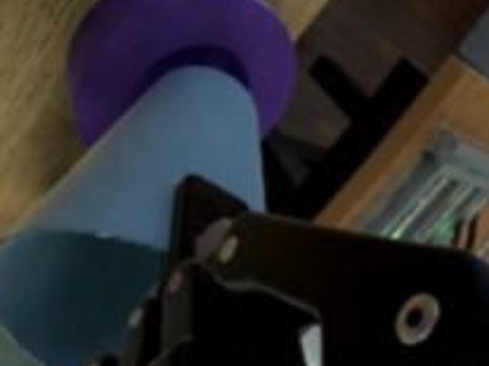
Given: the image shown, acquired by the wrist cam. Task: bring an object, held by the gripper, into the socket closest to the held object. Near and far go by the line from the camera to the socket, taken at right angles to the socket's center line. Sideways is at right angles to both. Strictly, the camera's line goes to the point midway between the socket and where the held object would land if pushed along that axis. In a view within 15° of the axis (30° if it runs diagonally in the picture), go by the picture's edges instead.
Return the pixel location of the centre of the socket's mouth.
(191,98)
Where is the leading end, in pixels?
(201,114)
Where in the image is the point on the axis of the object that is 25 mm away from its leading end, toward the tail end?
(190,144)
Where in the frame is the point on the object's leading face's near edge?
(183,66)
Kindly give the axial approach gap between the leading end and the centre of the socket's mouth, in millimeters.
13.5 mm
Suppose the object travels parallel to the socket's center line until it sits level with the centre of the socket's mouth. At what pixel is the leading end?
(192,97)
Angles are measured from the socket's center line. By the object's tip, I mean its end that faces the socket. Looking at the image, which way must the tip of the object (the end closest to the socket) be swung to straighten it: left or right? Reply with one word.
left
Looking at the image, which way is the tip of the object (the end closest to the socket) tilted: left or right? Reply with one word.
right
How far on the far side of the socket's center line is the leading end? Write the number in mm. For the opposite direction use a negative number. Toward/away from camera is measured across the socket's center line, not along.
-0.2
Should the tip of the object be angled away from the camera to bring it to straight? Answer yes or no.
no
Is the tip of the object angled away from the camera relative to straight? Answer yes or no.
yes
